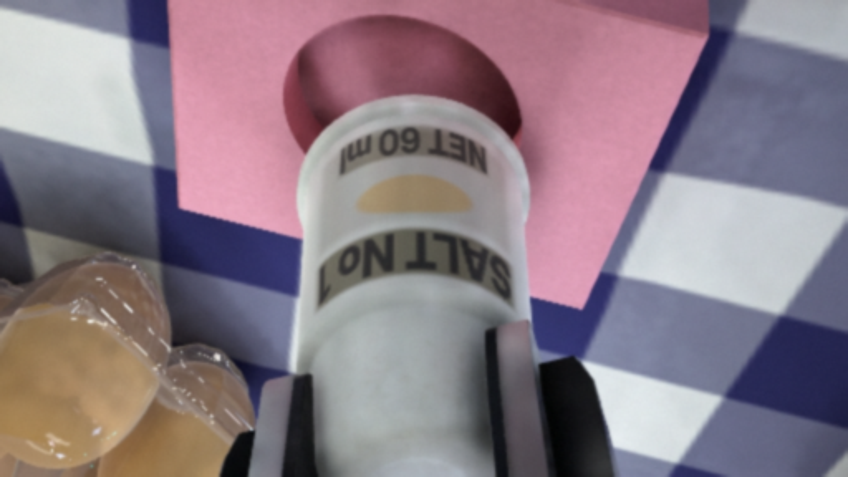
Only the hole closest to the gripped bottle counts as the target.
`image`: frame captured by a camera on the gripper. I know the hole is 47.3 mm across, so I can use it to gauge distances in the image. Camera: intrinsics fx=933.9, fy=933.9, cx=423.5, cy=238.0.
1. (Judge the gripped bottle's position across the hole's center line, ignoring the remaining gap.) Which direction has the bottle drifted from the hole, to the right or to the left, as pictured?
It has drifted to the right.

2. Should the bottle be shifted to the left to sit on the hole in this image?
Yes

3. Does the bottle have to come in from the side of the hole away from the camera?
Yes

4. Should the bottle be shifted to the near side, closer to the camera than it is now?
Yes

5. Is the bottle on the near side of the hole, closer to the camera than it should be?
No

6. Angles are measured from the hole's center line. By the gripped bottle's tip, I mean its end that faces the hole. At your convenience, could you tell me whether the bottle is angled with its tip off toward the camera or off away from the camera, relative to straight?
Away

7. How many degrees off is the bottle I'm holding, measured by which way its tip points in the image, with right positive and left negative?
-9°

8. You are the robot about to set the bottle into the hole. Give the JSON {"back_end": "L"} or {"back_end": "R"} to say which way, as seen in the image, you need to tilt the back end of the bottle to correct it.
{"back_end": "L"}
